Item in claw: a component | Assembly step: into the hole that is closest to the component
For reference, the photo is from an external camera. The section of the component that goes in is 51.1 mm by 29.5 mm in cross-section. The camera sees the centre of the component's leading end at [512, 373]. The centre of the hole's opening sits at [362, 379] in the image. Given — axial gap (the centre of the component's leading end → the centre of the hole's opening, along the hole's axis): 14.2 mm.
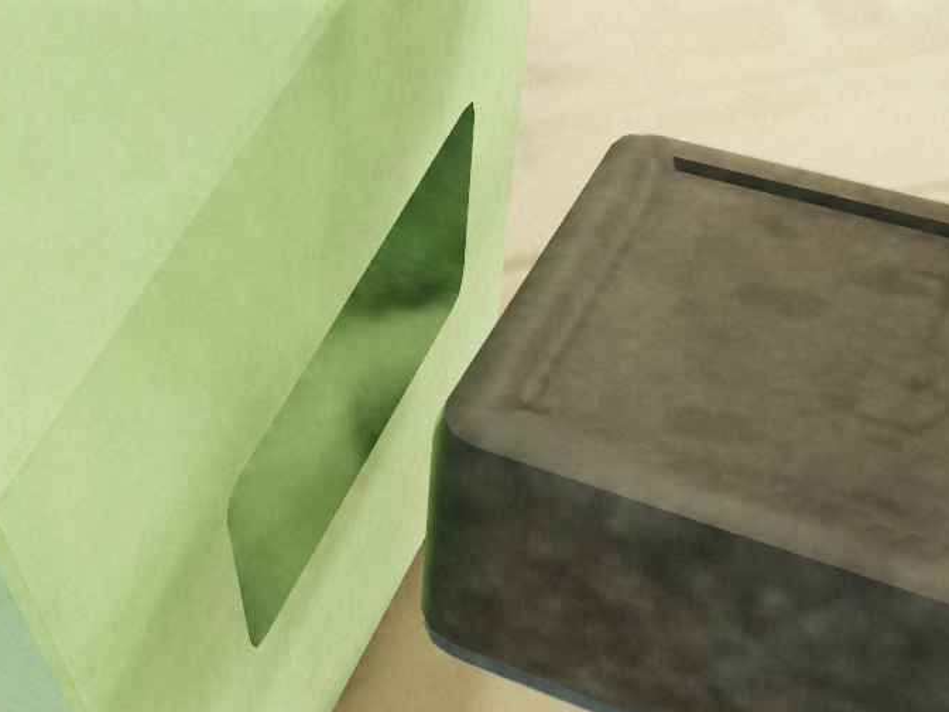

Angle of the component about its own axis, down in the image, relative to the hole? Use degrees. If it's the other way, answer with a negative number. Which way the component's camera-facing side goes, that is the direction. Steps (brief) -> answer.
Across its leading end, its midline runs from [499, 474] to [528, 254]
Matched to the hole, that would run from [510, 454] to [516, 276]
So it's rolled about 12° up in the image
Answer: -12
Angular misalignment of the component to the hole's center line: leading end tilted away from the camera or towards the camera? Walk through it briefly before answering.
If it were straight, the component would be seen about 80° from end-on
It's seen about 78° from end-on
Its back end leans 80 - 78 = 2° towards the camera, so its leading end points away from the camera
Answer: Away
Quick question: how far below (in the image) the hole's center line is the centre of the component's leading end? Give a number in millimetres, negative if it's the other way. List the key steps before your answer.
Leading end at [512, 373], hole at [362, 379]
Gap along the axis ≈ 14.2 mm
Pushed straight in, it lands at [381, 325]
Its miss has a component of 57.2 px up in the image
Scale that way ≈ 9.98 px/mm
Offset = 57.2 / 9.98 = 5.7 mm
Answer: -5.7
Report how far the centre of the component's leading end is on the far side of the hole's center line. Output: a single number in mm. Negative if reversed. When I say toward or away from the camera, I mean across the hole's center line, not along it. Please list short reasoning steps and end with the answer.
Leading end at [512, 373], hole at [362, 379]
Gap along the axis ≈ 14.2 mm
Pushed straight in, it lands at [381, 325]
Its miss has a component of 1.2 px towards the camera
Scale that way ≈ 2.63 px/mm
Offset = 1.2 / 2.63 = 0.5 mm
Answer: -0.5
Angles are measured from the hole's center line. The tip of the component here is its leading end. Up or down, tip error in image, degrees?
Down 3°
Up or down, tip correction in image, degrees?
Up 3°
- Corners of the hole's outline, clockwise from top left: [476, 88], [462, 292], [253, 658], [222, 502]
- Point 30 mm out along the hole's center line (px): [646, 486]
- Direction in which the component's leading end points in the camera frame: [-0.87, -0.33, 0.35]
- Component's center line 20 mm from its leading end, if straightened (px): [712, 445]
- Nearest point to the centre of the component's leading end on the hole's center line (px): [492, 428]
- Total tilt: 4 degrees
